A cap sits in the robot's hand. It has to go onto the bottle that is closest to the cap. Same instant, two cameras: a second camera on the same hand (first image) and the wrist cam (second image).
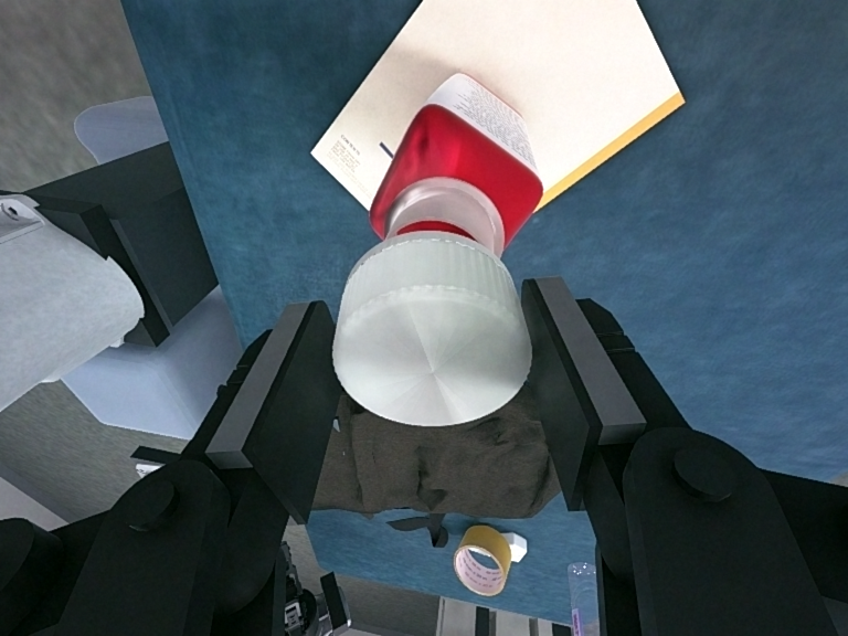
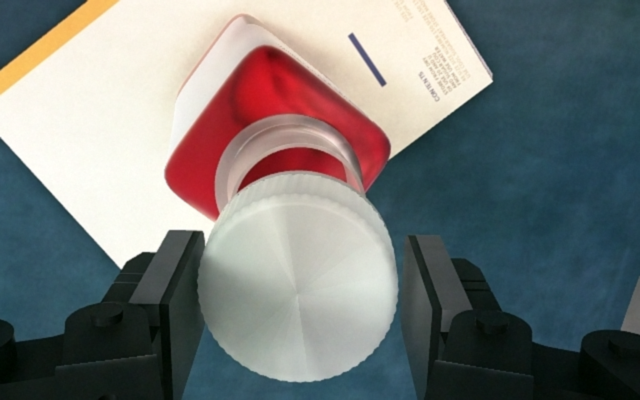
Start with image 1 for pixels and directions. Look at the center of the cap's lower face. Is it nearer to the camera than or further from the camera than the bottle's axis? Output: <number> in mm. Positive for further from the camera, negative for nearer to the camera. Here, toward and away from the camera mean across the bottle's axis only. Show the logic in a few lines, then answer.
Image 1: leading end at (430, 309), bottle at (434, 272)
Image 2: leading end at (301, 260), bottle at (299, 210)
Let g be the gap along the axis, d the offset away from image 1's camera, and s the offset to the right in image 1
s ≈ 1.2 mm
In image 1 it looks 8.6 mm out along the axis: 0.54 g + 0.84 d - 0.01 s = 8.6
In image 2 it looks 10.3 mm out along the axis: 0.34 g - 0.71 d - 0.61 s = 10.3
Solving: g = 23.0 mm, d = -4.5 mm
Answer: -4.5
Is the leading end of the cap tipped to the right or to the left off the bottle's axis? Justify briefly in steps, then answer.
Leading end at (430, 309)
10 mm back along its center line: (430, 337)
If it were straight, that would be at (423, 336)
The difference has a component of 7.6 px to the right
At about 4.58 px/mm, that's 7.6 / 4.58 = 1.7 mm
Its tail end leans asin(1.7 / 10) = 10° that way, so its leading end points to the left
Answer: left
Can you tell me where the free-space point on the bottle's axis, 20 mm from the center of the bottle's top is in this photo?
(423, 314)
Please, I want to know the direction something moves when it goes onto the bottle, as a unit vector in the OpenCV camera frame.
[0.16, -0.62, 0.76]
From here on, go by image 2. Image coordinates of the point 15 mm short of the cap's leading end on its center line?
(298, 287)
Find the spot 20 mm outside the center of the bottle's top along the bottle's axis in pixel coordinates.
(311, 239)
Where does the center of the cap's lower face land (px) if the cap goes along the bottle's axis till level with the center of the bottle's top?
(288, 225)
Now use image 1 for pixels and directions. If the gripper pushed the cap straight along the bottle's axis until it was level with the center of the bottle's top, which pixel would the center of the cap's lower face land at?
(442, 261)
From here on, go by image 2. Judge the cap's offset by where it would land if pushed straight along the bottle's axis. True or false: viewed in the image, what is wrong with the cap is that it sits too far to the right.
False
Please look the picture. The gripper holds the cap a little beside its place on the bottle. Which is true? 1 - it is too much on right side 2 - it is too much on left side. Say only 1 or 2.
2
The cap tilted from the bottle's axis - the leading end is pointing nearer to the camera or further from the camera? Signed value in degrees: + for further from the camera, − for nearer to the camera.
5
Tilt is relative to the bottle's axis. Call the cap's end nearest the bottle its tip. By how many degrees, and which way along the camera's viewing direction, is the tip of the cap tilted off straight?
5° away from the camera
